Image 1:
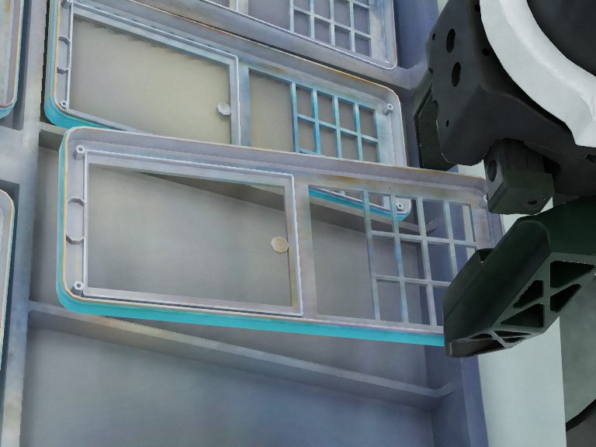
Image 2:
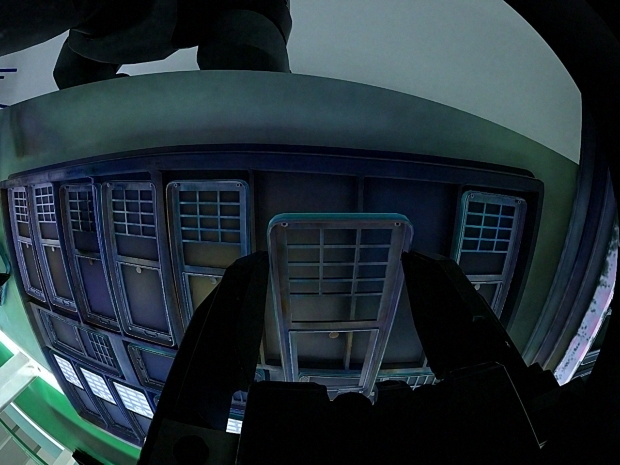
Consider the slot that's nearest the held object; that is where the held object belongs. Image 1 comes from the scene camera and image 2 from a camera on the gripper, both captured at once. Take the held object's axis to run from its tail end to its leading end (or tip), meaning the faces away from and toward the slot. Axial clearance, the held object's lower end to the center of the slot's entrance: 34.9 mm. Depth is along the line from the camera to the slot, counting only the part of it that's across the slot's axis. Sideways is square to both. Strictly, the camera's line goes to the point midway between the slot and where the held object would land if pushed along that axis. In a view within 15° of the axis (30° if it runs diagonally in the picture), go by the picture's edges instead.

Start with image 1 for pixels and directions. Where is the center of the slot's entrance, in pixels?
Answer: (248, 263)
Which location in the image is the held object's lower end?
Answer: (287, 247)
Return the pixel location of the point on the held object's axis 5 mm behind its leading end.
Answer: (292, 238)
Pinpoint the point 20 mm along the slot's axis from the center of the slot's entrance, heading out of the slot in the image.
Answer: (281, 230)
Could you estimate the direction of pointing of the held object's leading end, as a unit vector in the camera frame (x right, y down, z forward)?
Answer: [-0.30, 0.50, 0.81]
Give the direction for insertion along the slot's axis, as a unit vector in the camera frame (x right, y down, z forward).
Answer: [-0.50, 0.50, 0.70]
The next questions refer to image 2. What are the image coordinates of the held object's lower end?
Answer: (333, 329)
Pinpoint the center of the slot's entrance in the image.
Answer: (304, 286)
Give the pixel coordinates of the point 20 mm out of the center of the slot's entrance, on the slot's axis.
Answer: (302, 302)
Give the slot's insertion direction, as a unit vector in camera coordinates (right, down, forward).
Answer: [0.04, -0.25, 0.97]
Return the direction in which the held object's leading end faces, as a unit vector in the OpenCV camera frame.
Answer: [0.00, -0.45, 0.89]
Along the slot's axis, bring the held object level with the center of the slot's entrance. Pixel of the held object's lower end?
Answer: (331, 298)
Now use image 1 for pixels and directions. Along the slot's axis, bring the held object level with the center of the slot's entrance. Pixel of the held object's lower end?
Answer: (228, 305)
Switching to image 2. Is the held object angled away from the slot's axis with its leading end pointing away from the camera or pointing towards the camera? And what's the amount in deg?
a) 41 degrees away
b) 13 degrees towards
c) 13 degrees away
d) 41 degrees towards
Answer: b
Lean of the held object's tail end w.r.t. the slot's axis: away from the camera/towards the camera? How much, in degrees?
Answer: 13 degrees away
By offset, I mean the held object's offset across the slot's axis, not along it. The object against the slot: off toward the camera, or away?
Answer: away
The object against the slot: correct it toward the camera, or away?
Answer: toward the camera
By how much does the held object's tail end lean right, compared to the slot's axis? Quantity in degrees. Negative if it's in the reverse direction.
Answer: 3
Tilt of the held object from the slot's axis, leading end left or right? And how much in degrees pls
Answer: 3 degrees left
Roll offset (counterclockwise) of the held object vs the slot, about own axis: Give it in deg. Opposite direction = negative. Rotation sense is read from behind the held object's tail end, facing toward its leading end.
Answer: 1
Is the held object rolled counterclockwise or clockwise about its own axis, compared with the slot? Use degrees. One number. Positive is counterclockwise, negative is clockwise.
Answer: 1
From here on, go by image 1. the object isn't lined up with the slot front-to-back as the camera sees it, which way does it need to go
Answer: back, away from the camera
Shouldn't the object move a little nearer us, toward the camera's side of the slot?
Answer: No
